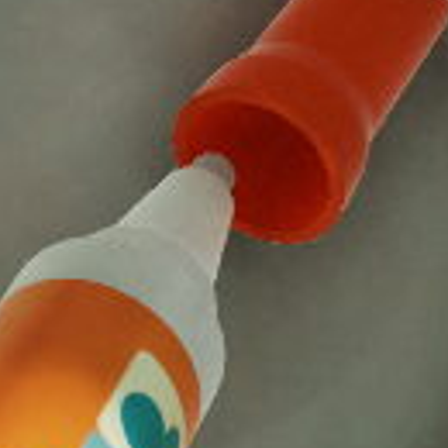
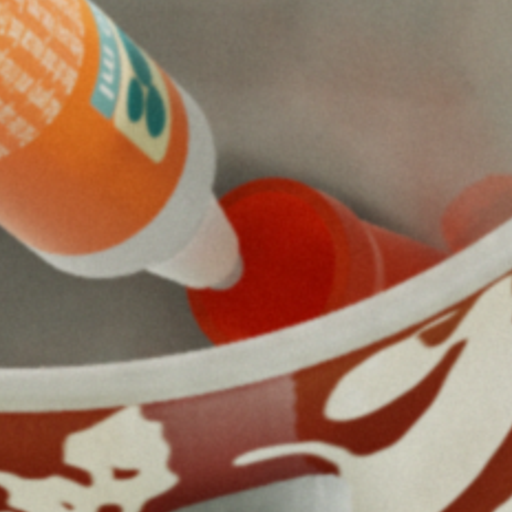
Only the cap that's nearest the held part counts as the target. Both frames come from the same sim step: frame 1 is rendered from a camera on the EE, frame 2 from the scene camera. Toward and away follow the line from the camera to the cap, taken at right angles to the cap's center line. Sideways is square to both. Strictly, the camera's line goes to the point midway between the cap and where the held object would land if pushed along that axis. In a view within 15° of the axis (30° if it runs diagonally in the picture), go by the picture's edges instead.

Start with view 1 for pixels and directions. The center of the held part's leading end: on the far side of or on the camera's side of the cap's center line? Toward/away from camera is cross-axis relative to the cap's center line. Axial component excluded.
Far side
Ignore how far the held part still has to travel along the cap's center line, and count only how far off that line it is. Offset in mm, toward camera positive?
-2 mm
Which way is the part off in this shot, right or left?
It's off to the left.
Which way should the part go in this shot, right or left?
It should go right.
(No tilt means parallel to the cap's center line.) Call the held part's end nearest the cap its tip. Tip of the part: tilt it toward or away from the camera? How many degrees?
Toward, 12°
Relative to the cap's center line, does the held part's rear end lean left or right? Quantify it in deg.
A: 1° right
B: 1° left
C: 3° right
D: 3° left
C
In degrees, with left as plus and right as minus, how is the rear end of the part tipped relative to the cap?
-3°
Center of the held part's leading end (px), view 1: (216, 168)
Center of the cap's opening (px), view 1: (257, 167)
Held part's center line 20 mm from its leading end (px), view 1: (136, 301)
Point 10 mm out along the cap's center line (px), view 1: (201, 242)
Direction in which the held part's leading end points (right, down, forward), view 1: [0.32, -0.38, 0.87]
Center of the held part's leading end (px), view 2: (225, 271)
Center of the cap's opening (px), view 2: (265, 269)
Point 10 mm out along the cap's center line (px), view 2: (204, 252)
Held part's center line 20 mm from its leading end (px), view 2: (136, 194)
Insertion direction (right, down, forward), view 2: [0.57, 0.14, 0.81]
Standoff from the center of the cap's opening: 1 mm
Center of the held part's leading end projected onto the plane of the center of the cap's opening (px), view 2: (233, 273)
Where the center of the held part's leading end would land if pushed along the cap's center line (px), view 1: (223, 159)
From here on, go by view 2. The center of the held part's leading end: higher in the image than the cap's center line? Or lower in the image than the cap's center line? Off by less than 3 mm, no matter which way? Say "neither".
neither
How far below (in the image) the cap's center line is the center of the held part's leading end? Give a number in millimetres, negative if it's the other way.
1
